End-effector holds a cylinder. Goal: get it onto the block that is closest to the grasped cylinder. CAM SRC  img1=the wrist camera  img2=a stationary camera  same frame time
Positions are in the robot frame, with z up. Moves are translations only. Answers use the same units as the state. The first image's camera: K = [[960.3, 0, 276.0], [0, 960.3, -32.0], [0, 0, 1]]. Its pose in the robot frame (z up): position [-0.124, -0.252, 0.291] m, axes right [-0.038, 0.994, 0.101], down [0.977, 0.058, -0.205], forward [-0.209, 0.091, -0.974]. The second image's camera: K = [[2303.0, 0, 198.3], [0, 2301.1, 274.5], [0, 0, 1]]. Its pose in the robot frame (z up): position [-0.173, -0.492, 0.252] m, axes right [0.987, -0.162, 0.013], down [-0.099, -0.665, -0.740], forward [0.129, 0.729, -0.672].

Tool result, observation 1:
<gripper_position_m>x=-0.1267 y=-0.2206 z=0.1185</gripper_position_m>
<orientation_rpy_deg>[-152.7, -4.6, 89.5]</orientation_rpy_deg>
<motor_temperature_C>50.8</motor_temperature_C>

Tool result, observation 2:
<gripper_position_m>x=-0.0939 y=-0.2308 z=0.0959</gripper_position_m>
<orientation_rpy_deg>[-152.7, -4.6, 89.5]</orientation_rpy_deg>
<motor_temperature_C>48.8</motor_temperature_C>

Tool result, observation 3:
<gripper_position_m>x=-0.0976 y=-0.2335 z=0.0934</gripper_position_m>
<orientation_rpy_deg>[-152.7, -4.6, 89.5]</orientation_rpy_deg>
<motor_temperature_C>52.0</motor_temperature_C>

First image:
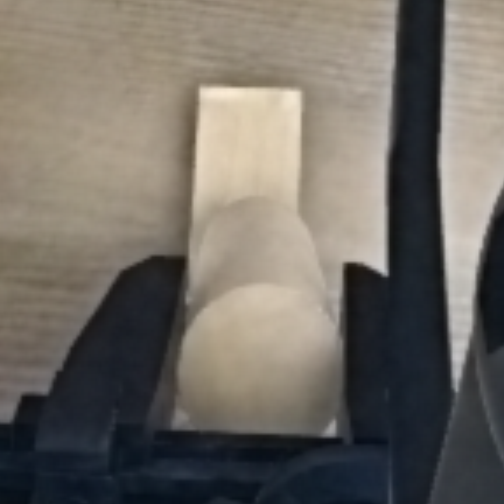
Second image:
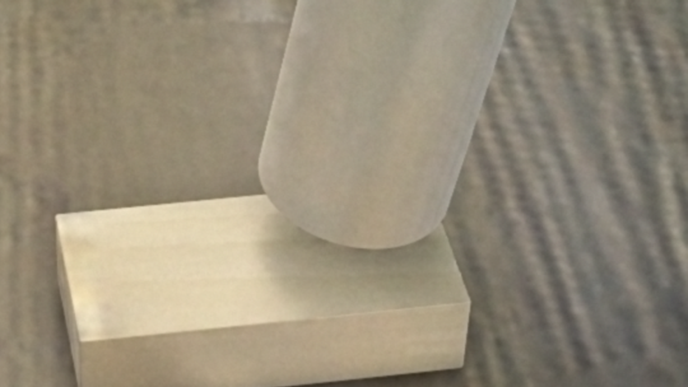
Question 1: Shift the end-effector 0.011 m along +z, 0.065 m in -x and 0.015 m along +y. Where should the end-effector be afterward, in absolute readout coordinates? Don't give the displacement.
x=-0.1626 y=-0.2185 z=0.1044
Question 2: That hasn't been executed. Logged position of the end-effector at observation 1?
x=-0.1267 y=-0.2206 z=0.1185
